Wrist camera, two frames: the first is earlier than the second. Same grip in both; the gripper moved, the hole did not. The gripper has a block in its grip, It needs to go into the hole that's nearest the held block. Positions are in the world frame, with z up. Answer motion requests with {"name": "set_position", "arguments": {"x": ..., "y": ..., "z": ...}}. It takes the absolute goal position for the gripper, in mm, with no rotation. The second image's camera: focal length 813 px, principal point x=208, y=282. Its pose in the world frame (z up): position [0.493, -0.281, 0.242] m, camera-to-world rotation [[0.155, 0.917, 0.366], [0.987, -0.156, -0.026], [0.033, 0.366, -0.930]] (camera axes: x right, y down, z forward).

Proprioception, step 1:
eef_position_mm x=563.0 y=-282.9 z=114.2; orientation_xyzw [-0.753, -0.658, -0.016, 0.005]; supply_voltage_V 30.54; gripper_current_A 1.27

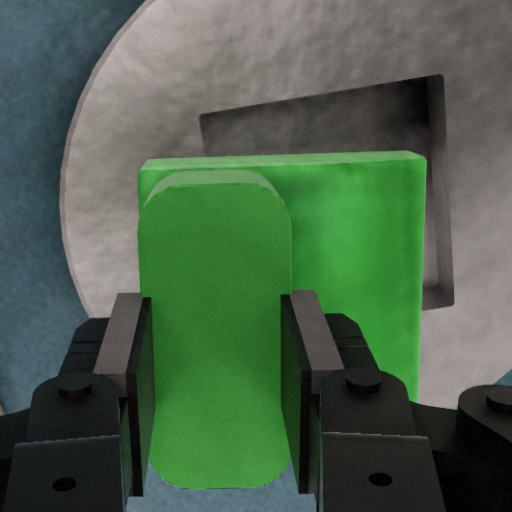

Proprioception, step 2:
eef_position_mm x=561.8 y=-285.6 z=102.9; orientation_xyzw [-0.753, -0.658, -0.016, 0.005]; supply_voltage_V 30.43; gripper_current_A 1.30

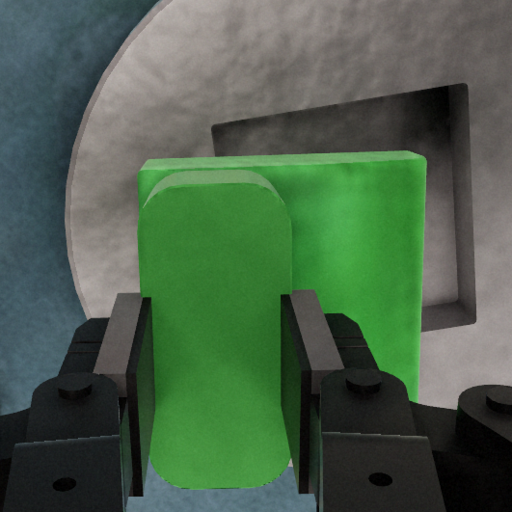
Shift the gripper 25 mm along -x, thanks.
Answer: {"name": "set_position", "arguments": {"x": 536.8, "y": -285.6, "z": 102.9}}
